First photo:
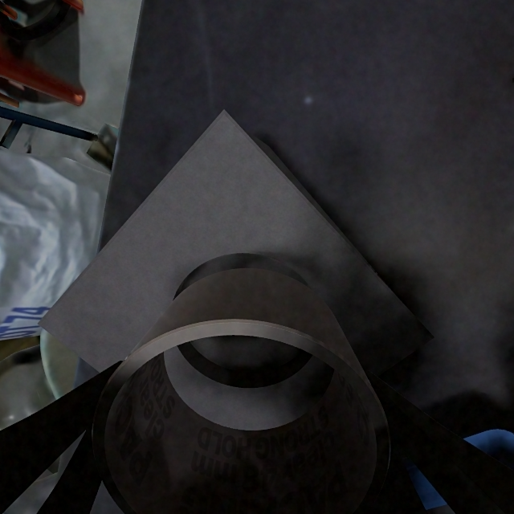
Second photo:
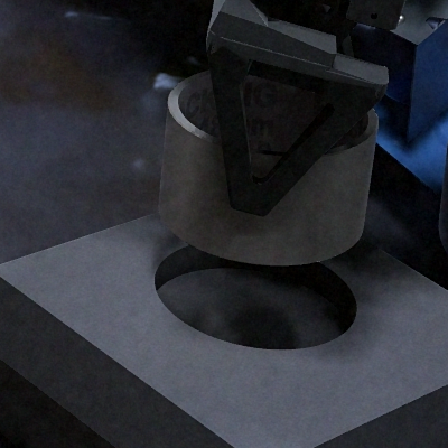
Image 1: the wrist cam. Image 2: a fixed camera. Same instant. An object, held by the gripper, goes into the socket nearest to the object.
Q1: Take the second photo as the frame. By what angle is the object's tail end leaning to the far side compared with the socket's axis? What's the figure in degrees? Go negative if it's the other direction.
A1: +0.7
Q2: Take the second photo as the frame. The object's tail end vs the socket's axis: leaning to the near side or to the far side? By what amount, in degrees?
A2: far side, 0.7°
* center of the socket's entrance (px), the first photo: (245,325)
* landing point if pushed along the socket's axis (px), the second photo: (247,285)
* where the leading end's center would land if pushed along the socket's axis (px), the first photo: (253,320)
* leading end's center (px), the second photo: (261,215)
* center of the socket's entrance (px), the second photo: (256,292)
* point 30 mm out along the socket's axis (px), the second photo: (267,230)
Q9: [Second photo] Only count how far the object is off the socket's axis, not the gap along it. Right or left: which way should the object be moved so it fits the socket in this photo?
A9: right
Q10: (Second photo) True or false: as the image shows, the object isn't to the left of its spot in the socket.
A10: False
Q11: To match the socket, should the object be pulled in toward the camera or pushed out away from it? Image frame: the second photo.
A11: Pulled in
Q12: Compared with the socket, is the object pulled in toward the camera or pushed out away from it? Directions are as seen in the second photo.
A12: Pushed out
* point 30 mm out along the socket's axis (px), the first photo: (239,359)
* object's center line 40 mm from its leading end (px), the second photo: (271,127)
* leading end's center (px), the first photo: (249,359)
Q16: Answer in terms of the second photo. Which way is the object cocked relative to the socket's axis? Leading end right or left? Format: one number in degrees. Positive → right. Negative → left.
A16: +3.5
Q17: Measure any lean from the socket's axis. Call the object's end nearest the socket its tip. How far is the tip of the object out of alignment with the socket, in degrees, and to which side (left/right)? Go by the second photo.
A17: 3.5 degrees, right
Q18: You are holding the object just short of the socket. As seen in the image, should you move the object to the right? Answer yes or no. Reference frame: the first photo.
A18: No
